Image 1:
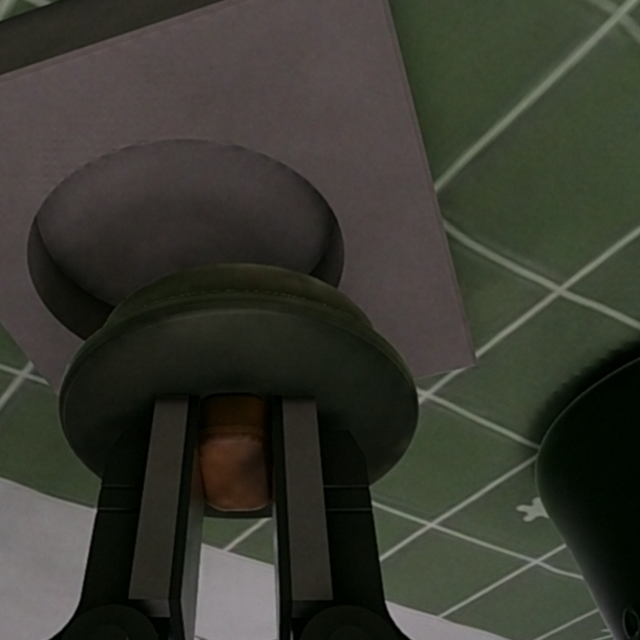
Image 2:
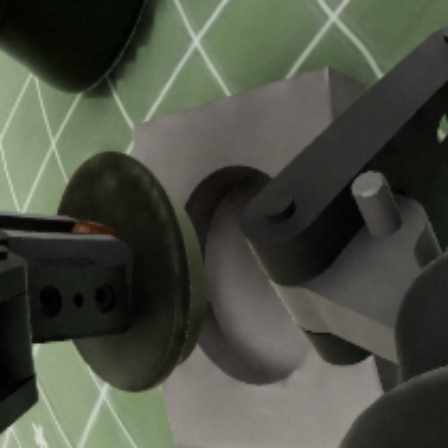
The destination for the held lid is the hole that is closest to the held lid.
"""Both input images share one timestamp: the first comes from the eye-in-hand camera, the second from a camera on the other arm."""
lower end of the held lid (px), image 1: [238, 361]
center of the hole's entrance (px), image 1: [186, 267]
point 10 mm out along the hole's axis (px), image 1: [186, 303]
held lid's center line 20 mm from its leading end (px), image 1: [237, 458]
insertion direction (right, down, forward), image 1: [-0.02, -0.71, 0.71]
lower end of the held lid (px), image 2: [147, 274]
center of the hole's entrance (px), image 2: [239, 274]
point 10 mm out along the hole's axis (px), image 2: [215, 273]
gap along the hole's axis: 28 mm
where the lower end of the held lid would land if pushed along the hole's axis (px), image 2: [217, 279]
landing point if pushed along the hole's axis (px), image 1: [233, 251]
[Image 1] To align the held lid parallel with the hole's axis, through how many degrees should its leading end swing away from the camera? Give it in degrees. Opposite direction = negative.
+1
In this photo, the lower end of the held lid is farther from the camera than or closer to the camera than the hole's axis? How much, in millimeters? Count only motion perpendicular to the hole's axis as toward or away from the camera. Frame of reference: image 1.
closer, 4 mm
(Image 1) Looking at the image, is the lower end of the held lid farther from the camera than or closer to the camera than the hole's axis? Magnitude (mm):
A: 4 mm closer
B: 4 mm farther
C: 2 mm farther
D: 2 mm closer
A
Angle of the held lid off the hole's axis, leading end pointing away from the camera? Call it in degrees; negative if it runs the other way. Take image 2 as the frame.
+2
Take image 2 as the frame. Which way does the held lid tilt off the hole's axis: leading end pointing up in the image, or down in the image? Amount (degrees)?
0°
